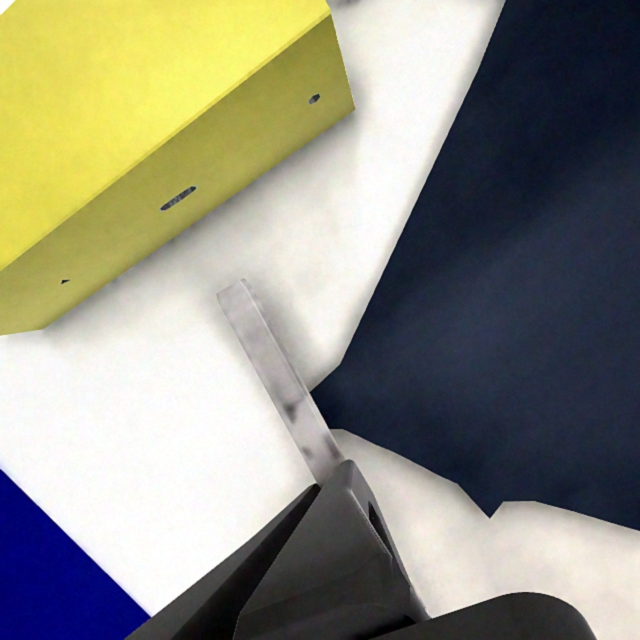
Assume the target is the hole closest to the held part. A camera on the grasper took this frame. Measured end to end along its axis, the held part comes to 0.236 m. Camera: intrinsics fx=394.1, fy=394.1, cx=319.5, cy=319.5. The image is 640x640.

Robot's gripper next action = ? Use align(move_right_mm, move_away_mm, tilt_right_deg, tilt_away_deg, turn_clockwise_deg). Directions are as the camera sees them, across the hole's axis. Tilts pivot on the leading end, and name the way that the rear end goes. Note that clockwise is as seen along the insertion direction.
align(-0.3, 3.1, 1, -3, 0)
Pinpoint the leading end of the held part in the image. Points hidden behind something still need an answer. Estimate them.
(230, 286)
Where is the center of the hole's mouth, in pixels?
(178, 198)
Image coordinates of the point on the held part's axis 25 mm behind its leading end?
(270, 360)
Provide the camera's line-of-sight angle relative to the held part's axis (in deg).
82.3°
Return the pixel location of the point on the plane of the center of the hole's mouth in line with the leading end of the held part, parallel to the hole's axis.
(176, 194)
